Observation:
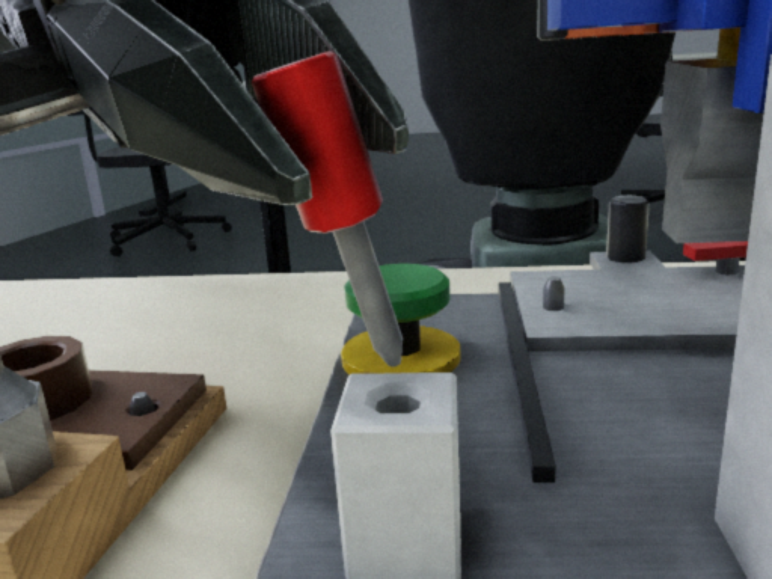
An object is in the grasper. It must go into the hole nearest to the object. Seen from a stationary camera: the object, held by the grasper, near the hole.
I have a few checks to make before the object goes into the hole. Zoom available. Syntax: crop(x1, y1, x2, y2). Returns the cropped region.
crop(280, 220, 500, 440)
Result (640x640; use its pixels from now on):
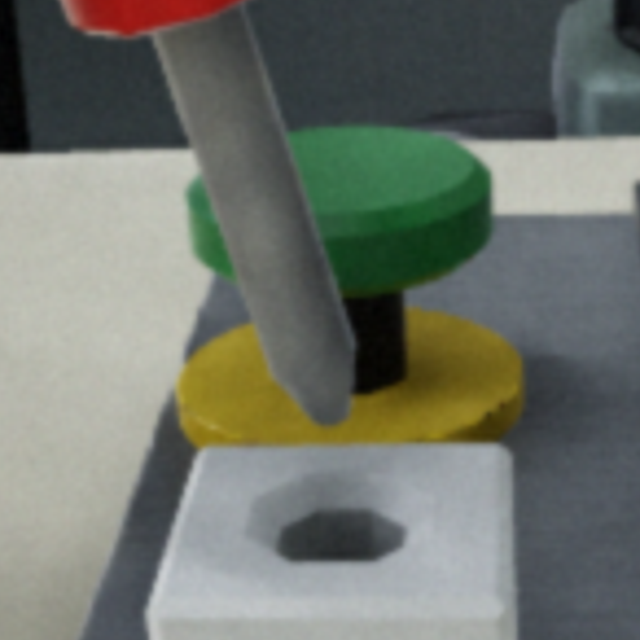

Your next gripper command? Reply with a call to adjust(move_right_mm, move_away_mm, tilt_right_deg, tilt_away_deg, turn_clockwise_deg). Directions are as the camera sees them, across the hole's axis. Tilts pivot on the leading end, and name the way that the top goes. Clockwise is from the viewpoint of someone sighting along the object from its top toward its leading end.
adjust(0.0, -6.0, 14, 2, 0)
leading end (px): (334, 419)
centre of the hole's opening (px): (340, 515)
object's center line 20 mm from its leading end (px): (249, 172)
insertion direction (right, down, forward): [0.06, 0.94, 0.33]
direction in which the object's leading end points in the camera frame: [0.30, 0.89, 0.35]
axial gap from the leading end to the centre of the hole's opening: 5 mm
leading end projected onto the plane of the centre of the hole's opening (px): (337, 476)
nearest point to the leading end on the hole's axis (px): (336, 457)
